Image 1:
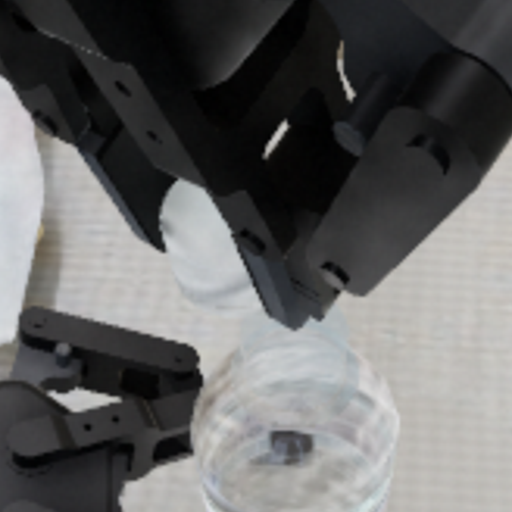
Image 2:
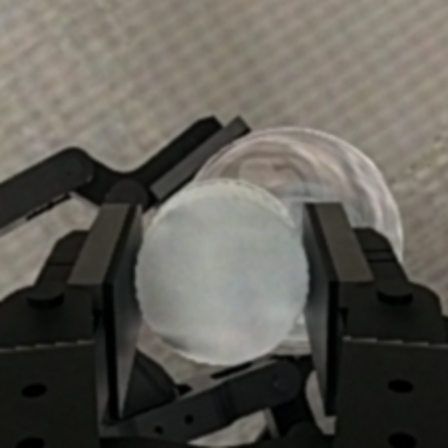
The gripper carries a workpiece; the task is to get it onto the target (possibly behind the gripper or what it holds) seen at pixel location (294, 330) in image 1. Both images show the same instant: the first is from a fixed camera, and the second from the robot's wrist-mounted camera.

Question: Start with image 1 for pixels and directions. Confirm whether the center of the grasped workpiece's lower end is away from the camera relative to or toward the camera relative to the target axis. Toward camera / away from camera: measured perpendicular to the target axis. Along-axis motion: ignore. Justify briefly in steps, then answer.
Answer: Leading end at (240, 259), target at (294, 330)
Gap along the axis ≈ 10.2 mm
Pushed straight on, it lands at (243, 289)
Its miss has a component of 42.1 px away from the camera
Scale that way ≈ 3.49 px/mm
Offset = 42.1 / 3.49 = 12.1 mm
=> away

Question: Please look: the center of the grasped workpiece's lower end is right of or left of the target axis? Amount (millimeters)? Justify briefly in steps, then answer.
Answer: Leading end at (240, 259), target at (294, 330)
Gap along the axis ≈ 10.2 mm
Pushed straight on, it lands at (243, 289)
Its miss has a component of 49.0 px left
Scale that way ≈ 4.31 px/mm
Offset = 49.0 / 4.31 = 11.4 mm
=> 11.4 mm left

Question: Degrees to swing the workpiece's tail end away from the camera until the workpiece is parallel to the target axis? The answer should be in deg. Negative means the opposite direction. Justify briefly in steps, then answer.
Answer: If it were straight, the workpiece would be seen about 42° from end-on
It's seen about 38° from end-on
Its tail end leans 42 - 38 = 4° toward the camera, so its leading end points away from the camera
=> 4
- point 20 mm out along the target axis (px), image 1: (293, 270)
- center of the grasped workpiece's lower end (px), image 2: (222, 259)
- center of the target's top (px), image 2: (304, 263)
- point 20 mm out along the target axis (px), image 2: (315, 278)
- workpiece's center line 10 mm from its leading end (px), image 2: (221, 272)
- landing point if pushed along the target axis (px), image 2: (222, 252)
